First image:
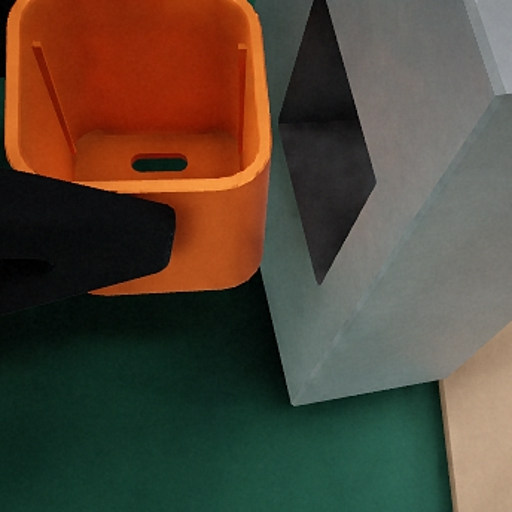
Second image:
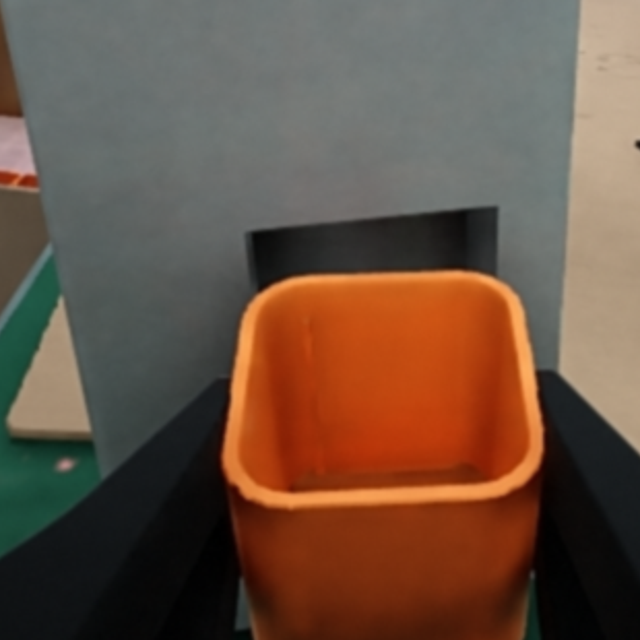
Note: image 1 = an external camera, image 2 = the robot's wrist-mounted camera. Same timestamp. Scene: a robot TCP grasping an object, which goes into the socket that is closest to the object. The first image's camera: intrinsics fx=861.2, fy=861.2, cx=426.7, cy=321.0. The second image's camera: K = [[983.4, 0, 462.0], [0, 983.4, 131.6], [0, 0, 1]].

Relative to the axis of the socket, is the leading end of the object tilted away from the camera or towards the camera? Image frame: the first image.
Towards
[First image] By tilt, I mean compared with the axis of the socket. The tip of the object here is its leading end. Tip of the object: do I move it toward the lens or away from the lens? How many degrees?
Away from the lens, 9.4°
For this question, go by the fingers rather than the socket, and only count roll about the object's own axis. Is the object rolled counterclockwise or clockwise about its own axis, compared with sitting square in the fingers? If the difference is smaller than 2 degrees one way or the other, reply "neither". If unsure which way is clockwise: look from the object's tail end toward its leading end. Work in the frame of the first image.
neither
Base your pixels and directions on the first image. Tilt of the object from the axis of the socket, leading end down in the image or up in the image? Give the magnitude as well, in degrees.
3.0 degrees down
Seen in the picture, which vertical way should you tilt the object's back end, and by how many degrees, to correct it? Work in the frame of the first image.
Down, 3.0°
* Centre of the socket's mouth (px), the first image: (319, 147)
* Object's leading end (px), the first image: (263, 150)
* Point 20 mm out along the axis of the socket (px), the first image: (187, 155)
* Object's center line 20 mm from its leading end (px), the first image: (123, 152)
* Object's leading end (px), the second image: (386, 373)
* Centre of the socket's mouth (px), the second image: (379, 331)
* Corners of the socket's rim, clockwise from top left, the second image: (244, 231), (498, 205), (493, 416), (268, 448)
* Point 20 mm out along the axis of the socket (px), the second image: (400, 434)
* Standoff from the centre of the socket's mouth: 8.8 mm
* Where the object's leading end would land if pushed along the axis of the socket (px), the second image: (378, 332)
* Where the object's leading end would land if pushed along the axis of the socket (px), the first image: (318, 147)
